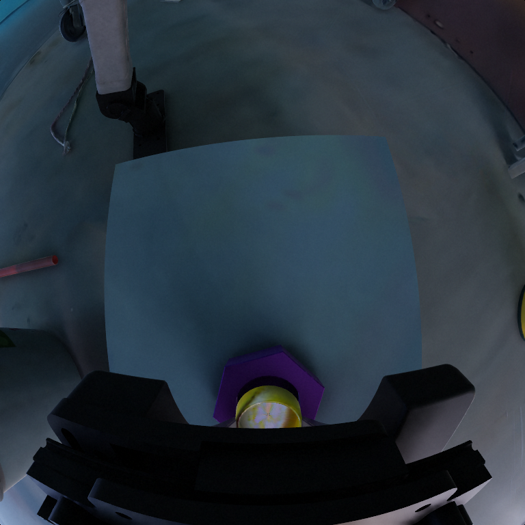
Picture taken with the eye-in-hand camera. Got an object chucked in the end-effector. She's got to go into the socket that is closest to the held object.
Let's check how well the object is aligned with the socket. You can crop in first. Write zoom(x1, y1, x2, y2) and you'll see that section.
zoom(200, 350, 320, 470)
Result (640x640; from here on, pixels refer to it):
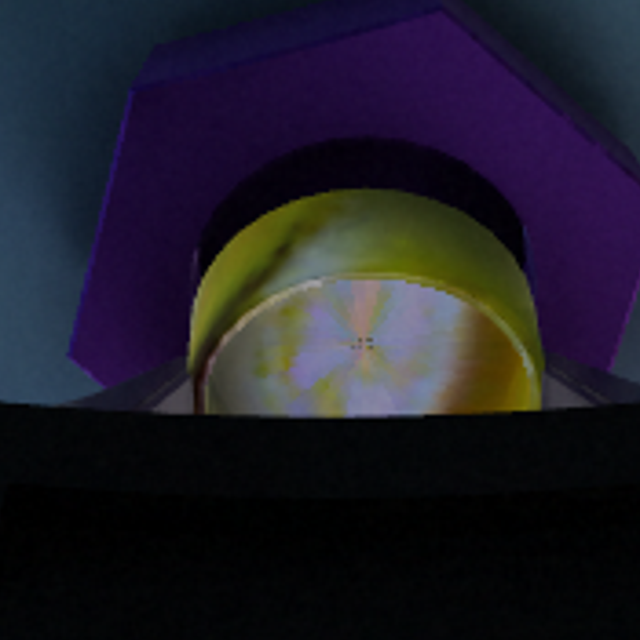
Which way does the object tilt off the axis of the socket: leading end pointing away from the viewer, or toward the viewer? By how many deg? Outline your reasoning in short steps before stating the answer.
If it were straight, the object would be seen about 26° from end-on
It's seen about 30° from end-on
Its tail end leans 30 - 26 = 4° away from the viewer, so its leading end points toward the viewer
Answer: Toward, 4°
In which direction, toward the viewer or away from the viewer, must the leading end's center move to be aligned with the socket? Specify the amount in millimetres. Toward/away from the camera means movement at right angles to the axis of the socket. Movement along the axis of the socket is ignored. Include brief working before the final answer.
Leading end at x=363, y=332, socket at x=363, y=293
Gap along the axis ≈ 4.3 mm
Pushed straight in, it lands at x=362, y=317
Its miss has a component of 23.6 px away from the viewer
Scale that way ≈ 7.47 px/mm
Offset = 23.6 / 7.47 = 3.2 mm
Answer: Toward, 3.2 mm
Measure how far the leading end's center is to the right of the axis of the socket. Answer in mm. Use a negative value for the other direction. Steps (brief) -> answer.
Leading end at x=363, y=332, socket at x=363, y=293
Gap along the axis ≈ 4.3 mm
Pushed straight in, it lands at x=362, y=317
Its miss has a component of 2.2 px to the left
Scale that way ≈ 8.72 px/mm
Offset = 2.2 / 8.72 = 0.3 mm
Answer: -0.3
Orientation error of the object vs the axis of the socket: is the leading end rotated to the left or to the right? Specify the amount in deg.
0°
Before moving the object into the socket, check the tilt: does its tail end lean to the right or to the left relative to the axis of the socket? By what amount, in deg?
0°
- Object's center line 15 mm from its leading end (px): x=367, y=401
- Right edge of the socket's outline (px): x=537, y=282
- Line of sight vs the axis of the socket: 24°
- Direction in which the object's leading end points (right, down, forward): [-0.01, 0.06, 1.00]
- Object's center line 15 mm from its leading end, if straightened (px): x=366, y=392
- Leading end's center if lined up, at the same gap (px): x=364, y=308
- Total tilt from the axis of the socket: 4°
